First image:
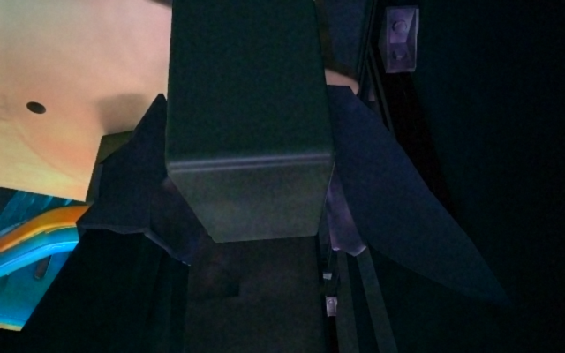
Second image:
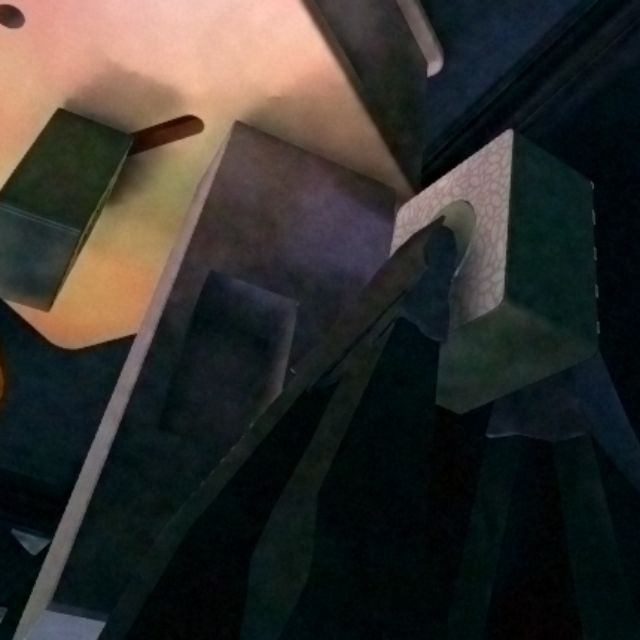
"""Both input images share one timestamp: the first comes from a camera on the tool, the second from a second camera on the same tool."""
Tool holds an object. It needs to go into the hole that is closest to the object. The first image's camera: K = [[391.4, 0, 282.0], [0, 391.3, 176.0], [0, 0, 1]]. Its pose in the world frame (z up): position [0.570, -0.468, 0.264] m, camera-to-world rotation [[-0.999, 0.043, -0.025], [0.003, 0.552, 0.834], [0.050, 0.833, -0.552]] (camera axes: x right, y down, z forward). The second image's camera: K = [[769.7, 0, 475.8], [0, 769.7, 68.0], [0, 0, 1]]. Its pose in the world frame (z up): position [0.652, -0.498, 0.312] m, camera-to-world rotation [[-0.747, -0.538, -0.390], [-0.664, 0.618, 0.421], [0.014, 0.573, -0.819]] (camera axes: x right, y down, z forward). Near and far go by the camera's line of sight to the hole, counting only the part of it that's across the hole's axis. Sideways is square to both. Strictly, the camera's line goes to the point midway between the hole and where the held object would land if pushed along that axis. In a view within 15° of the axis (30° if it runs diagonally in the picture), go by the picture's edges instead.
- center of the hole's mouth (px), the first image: [204, 237]
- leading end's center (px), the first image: [261, 160]
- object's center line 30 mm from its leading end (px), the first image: [249, 75]
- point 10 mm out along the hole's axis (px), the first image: [193, 223]
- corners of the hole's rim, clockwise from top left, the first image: [175, 189], [241, 180], [240, 296], [162, 303]
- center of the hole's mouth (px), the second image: [235, 358]
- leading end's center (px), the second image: [425, 306]
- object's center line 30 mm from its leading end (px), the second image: [526, 248]
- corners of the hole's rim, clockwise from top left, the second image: [208, 268], [300, 302], [266, 461], [152, 428]
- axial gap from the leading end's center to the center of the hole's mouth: 36.7 mm
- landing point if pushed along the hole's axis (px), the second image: [344, 396]
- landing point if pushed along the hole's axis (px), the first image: [287, 229]
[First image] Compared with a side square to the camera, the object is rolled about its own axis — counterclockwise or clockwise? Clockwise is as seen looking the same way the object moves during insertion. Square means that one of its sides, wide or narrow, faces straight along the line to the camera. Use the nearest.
clockwise
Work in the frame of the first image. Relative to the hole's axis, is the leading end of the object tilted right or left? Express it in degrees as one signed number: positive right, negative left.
-3
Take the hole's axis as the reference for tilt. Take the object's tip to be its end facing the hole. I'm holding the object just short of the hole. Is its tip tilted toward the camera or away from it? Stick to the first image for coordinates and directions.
Away from the camera.
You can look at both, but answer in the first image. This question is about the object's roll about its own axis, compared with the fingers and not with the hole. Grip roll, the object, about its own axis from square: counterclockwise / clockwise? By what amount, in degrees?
counterclockwise, 1 degree
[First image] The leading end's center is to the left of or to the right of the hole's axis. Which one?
right
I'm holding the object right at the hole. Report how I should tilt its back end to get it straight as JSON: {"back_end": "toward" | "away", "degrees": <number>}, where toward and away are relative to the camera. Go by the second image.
{"back_end": "away", "degrees": 5}
